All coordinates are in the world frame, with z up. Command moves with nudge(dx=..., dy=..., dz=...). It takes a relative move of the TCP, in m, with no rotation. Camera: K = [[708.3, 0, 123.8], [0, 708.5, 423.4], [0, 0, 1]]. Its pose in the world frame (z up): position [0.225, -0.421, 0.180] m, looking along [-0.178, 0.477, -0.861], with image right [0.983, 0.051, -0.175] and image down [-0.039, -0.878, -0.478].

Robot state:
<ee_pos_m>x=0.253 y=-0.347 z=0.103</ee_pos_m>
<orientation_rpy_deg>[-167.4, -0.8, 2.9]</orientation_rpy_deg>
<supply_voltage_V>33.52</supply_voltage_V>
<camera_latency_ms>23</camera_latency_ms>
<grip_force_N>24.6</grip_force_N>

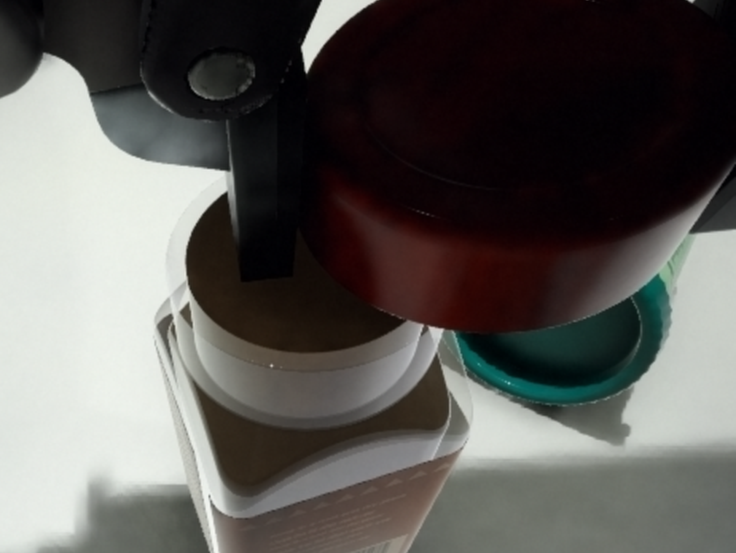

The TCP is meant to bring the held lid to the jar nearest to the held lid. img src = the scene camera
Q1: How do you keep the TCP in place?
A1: nudge(dx=0.000, dy=0.000, dz=0.000)
